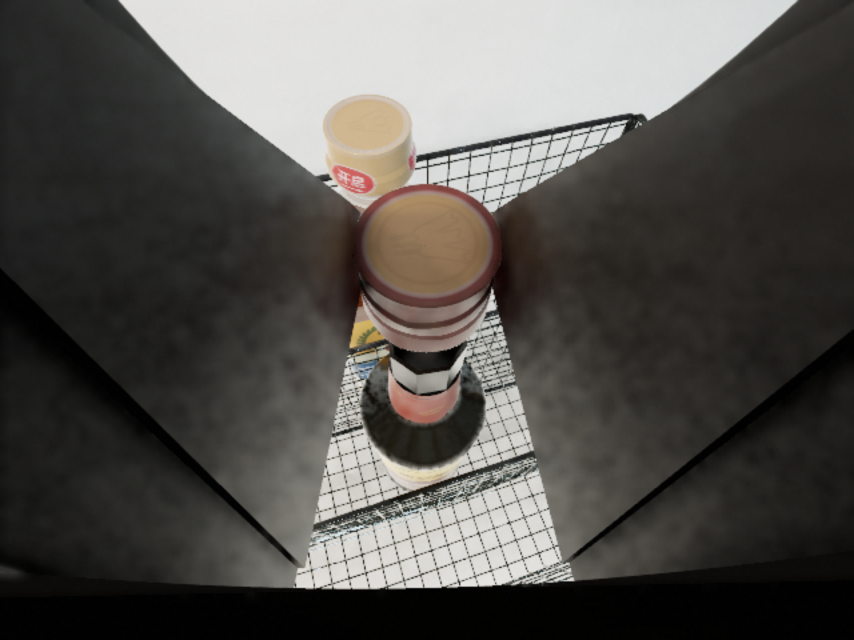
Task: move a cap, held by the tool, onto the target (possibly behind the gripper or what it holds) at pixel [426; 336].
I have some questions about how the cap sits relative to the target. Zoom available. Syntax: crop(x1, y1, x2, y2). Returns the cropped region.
crop(300, 200, 530, 430)
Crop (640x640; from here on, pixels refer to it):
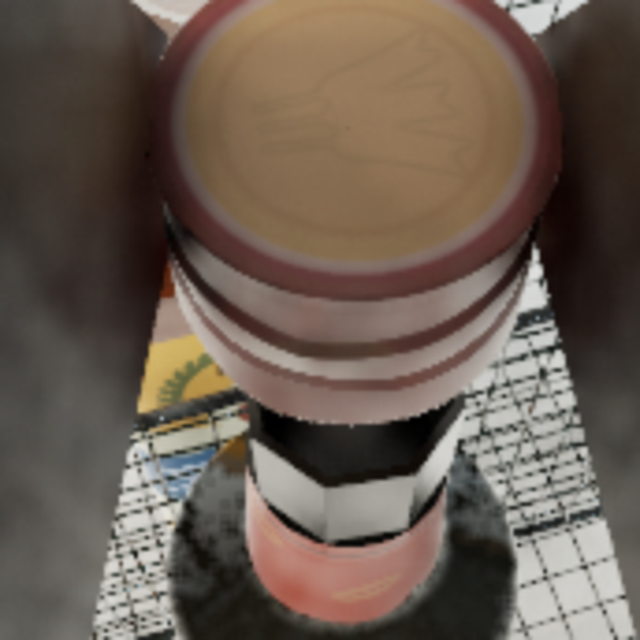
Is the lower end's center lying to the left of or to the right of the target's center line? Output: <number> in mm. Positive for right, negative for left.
-0.6
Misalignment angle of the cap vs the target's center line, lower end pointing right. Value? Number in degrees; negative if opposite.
+0.4
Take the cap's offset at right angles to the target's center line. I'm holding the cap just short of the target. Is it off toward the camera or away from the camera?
It's off toward the camera.
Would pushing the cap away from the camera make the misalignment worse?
No
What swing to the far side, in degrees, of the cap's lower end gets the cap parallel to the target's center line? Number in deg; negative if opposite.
-0.5
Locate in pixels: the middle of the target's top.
(352, 379)
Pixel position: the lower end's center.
(350, 273)
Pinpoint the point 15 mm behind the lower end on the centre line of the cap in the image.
(352, 182)
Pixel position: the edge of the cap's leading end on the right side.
(521, 278)
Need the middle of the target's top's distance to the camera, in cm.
13.6 cm
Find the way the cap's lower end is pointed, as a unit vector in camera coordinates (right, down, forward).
[-0.01, 0.44, 0.90]
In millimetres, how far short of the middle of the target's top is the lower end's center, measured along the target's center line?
29.3 mm
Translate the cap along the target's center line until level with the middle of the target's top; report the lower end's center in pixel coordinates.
(346, 399)
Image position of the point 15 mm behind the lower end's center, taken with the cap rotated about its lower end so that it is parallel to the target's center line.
(353, 181)
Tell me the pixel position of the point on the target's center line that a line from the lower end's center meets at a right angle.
(357, 249)
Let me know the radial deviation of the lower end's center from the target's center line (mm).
2.6
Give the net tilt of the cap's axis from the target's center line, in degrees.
0.7
